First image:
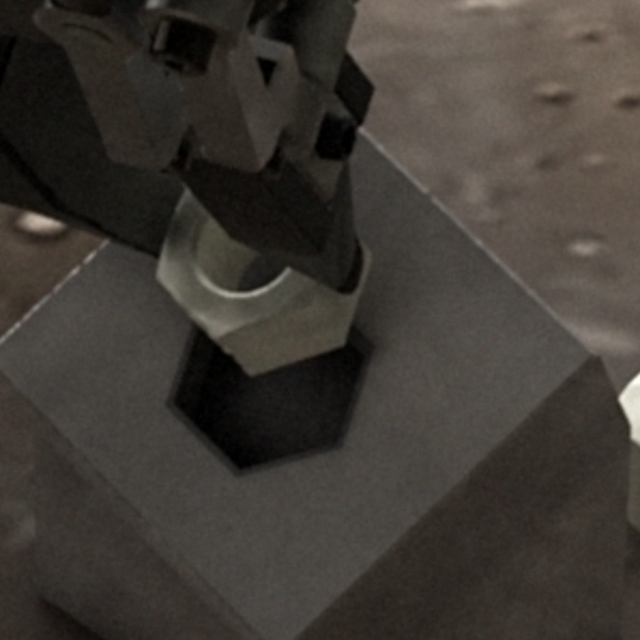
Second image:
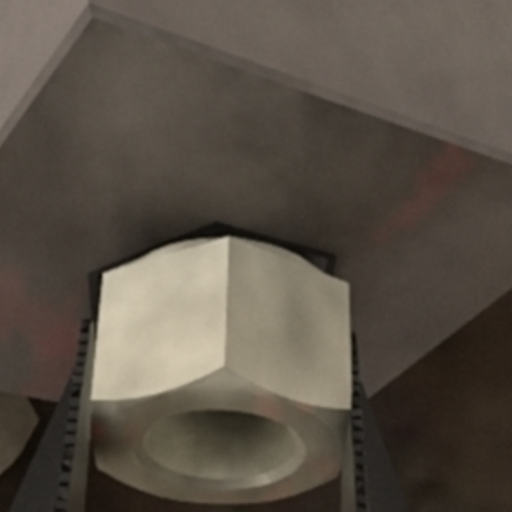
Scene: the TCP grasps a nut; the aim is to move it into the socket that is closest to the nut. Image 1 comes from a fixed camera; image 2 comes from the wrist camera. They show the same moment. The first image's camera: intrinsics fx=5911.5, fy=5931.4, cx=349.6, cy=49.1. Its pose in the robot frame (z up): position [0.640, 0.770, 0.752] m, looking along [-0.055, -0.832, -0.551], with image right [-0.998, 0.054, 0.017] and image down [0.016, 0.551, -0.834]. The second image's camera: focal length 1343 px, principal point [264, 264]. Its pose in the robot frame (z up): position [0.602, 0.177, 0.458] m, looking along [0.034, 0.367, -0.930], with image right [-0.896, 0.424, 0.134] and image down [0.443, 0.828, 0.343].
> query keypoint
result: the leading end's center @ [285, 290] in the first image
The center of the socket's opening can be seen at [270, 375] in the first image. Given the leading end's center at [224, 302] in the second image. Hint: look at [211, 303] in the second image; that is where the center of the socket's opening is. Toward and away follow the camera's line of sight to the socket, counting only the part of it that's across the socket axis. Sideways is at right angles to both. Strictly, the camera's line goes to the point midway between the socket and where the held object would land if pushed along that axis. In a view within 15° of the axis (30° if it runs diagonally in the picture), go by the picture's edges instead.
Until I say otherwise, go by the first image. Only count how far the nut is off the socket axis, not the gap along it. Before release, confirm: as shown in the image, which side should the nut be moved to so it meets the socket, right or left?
Left
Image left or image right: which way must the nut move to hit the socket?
Image left
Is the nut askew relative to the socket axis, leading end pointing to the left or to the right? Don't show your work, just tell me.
right
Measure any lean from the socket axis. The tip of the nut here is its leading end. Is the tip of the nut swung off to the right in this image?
Yes.
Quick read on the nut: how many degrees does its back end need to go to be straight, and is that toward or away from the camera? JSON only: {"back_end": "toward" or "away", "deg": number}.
{"back_end": "toward", "deg": 6}
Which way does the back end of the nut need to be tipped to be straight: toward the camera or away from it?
The back end needs to be tipped toward the camera.
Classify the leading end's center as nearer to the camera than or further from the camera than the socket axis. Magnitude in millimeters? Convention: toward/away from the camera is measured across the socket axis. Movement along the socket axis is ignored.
further, 5.7 mm
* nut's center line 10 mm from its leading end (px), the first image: [257, 256]
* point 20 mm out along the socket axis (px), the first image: [233, 316]
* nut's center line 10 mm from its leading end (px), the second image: [221, 406]
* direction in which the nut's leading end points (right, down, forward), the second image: [0.01, -0.82, 0.58]
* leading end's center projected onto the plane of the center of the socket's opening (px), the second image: [217, 248]
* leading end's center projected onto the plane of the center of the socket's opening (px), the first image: [295, 307]
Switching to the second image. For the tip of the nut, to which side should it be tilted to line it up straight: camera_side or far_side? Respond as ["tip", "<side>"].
["tip", "camera_side"]
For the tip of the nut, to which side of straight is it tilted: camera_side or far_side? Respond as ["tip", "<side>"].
["tip", "far_side"]
